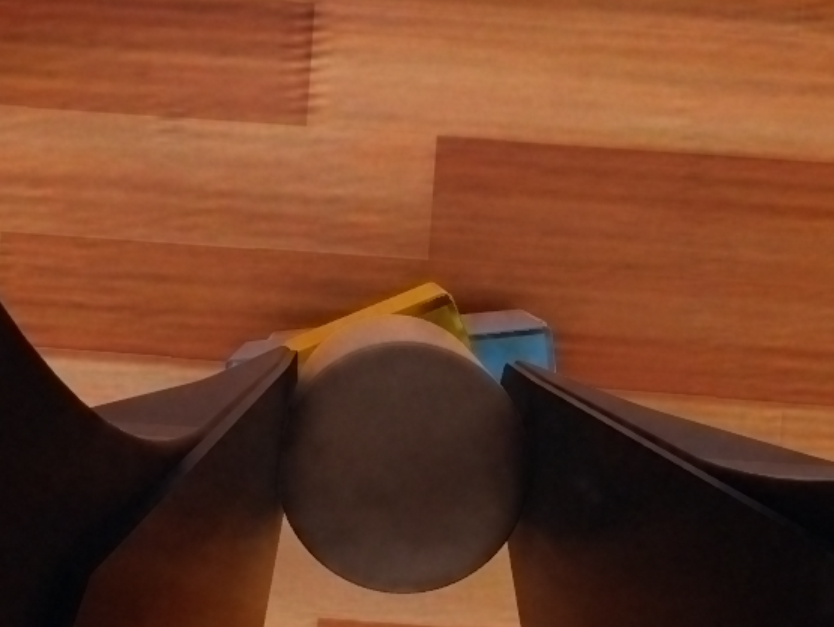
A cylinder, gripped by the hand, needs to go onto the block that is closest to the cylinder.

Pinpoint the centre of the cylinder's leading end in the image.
[391, 413]

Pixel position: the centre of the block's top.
[395, 418]

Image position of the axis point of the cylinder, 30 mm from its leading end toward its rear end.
[402, 468]

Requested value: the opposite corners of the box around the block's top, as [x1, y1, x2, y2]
[265, 290, 524, 545]

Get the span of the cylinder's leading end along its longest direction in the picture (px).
201 px

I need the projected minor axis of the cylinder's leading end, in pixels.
198 px

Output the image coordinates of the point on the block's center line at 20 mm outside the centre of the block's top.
[401, 450]

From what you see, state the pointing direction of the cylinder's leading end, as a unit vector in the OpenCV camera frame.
[0.01, -0.03, 1.00]

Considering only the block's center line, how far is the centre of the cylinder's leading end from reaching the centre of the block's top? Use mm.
Unclear when looking along the axis: about 0 to 15 mm. A side view would help.

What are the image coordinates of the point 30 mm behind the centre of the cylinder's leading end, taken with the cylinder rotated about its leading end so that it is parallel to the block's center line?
[400, 467]

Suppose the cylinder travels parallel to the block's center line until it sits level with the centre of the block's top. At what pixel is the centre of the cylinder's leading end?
[390, 407]

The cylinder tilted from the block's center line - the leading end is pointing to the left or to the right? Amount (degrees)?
0 degrees

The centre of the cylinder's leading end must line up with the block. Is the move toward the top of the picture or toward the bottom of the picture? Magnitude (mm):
Down, 2 mm

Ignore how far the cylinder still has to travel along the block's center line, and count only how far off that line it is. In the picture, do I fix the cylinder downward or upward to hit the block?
Fix it downward in the picture.
